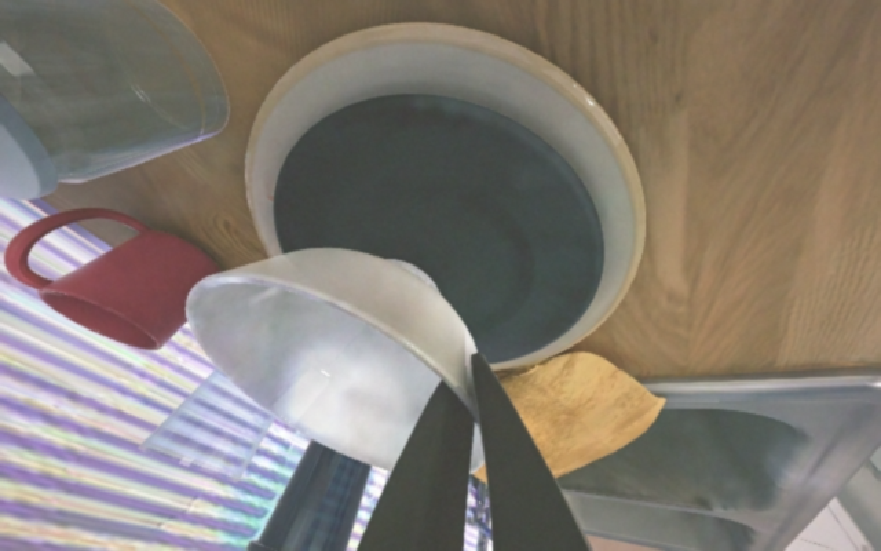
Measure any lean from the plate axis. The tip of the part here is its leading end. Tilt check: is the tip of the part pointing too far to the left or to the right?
right
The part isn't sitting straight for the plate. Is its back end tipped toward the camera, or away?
Toward
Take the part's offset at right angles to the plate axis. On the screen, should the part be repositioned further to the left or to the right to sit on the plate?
It should be repositioned further to the right.
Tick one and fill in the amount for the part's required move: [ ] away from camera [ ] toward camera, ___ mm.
Toward camera, 14.5 mm
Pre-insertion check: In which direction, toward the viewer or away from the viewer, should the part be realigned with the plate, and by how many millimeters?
Toward the viewer, 14.5 mm
